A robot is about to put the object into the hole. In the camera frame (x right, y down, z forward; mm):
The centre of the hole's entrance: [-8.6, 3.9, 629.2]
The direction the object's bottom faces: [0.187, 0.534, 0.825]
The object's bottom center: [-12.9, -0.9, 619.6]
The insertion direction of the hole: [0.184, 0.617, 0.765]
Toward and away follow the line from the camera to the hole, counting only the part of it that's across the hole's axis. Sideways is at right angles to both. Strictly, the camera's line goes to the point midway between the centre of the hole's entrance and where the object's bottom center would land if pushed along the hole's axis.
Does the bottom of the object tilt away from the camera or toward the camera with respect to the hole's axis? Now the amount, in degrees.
away, 6°

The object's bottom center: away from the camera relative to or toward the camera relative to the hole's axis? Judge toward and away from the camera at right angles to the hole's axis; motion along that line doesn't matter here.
toward

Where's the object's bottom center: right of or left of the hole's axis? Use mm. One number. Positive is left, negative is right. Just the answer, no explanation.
2.9

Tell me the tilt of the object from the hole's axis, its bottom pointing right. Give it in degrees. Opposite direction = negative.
2
